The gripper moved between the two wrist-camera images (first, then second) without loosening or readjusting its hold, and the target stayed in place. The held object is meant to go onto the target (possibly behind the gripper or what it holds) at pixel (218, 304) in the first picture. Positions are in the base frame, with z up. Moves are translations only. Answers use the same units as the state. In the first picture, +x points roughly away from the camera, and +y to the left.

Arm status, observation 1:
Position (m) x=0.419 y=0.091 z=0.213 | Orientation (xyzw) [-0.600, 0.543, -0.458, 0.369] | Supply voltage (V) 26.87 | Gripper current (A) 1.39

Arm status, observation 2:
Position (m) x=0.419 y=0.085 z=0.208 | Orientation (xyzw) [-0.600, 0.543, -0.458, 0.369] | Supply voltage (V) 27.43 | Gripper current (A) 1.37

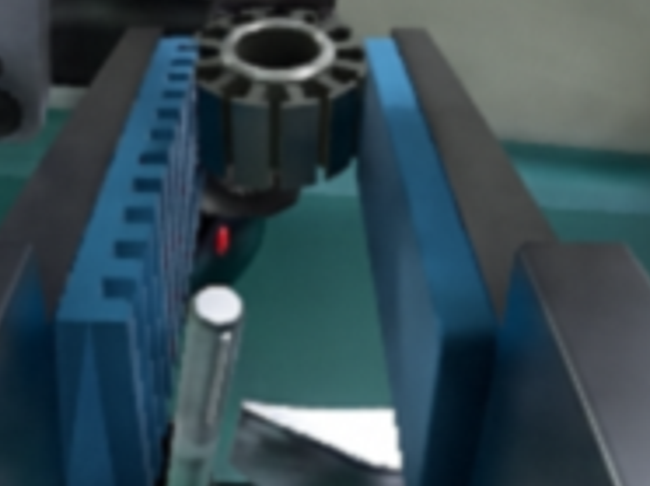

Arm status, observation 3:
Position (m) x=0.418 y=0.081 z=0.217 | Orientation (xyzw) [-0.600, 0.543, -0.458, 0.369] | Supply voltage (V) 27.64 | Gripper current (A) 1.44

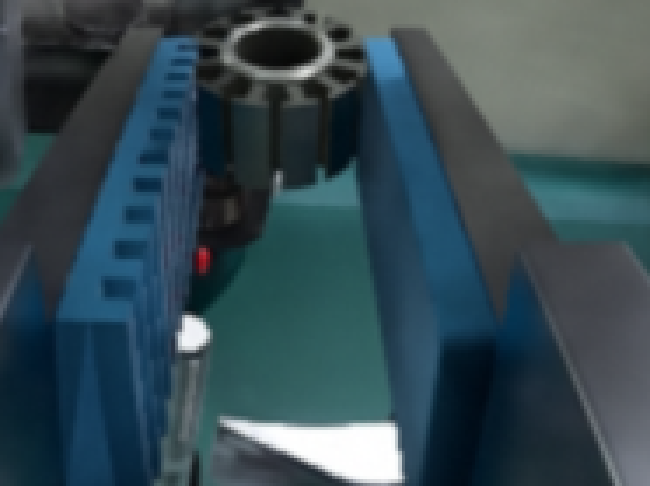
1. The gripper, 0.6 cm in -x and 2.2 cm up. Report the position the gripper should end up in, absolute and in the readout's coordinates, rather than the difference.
x=0.412 y=0.081 z=0.239
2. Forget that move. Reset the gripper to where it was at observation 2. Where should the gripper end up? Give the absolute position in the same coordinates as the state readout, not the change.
x=0.419 y=0.085 z=0.208
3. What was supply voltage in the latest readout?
27.64 V
